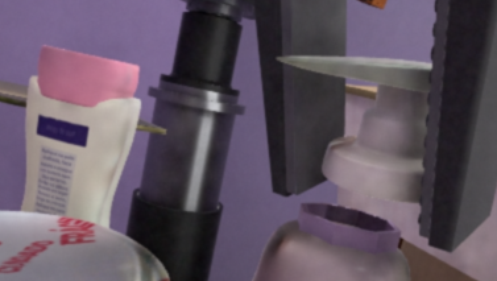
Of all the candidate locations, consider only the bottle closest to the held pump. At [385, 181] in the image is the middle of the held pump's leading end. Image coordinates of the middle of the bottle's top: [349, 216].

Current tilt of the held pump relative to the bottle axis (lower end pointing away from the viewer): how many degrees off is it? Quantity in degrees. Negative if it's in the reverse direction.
10

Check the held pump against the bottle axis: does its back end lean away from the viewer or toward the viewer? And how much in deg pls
toward, 10°

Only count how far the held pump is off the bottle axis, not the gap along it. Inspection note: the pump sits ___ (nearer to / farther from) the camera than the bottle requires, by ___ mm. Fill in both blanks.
Nearer to, 5.0 mm

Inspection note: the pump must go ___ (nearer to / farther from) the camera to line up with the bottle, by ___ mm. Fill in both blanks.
Farther from, 5.0 mm

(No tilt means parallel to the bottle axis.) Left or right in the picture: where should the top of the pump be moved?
Right

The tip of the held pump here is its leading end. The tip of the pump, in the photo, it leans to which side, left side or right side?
right

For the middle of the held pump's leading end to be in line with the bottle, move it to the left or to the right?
left

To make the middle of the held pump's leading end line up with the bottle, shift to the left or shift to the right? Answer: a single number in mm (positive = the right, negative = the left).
-6.4
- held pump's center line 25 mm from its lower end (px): [403, 76]
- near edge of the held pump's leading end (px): [383, 203]
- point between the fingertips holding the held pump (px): [374, 194]
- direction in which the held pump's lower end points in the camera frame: [-0.09, 0.95, 0.29]
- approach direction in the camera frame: [-0.21, 0.97, 0.14]
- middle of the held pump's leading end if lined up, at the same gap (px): [360, 172]
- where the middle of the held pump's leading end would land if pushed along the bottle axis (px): [374, 227]
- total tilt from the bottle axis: 11°
